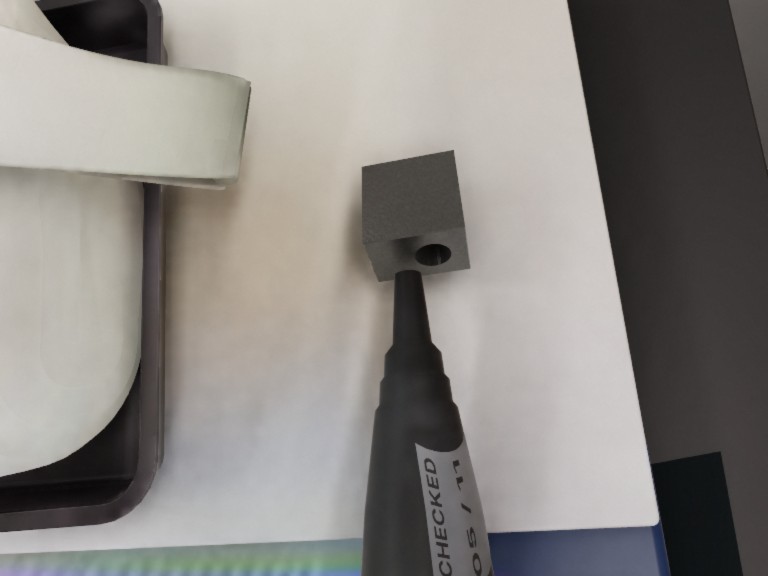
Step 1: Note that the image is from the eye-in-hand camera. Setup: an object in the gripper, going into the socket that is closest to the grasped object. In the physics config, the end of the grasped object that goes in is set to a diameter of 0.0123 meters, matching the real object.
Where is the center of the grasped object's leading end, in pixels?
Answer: (407, 274)

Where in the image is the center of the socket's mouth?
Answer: (433, 255)

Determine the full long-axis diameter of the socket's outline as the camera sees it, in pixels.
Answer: 37

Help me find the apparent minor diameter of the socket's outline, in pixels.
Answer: 22

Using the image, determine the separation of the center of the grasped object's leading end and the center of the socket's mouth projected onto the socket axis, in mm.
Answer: 5.9

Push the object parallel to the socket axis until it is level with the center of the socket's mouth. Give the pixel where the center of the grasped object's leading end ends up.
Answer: (407, 261)

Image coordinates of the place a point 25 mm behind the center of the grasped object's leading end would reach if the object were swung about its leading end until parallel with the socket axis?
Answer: (411, 335)

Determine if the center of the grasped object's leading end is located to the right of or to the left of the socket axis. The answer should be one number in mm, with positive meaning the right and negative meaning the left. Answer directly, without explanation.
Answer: -9.8

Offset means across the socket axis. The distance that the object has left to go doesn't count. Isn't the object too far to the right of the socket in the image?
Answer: No

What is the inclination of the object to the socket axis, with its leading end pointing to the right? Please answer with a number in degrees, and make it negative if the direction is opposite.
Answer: 0.7

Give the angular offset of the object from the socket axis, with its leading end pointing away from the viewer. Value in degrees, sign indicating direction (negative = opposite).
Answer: -13.7

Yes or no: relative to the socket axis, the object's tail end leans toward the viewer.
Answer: No

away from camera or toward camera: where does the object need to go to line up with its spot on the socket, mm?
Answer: toward camera, 2.8 mm

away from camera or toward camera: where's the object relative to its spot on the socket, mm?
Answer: away from camera, 2.8 mm
